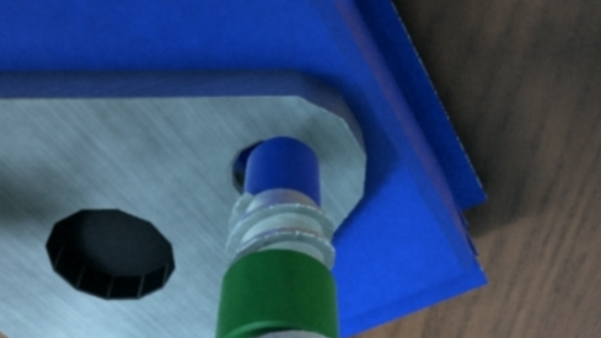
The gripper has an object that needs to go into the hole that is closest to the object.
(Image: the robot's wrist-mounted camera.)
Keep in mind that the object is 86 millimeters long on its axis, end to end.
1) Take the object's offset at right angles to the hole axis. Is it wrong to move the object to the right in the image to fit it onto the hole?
Yes
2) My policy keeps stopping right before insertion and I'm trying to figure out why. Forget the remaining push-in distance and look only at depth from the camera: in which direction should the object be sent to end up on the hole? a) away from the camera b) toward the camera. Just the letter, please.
a
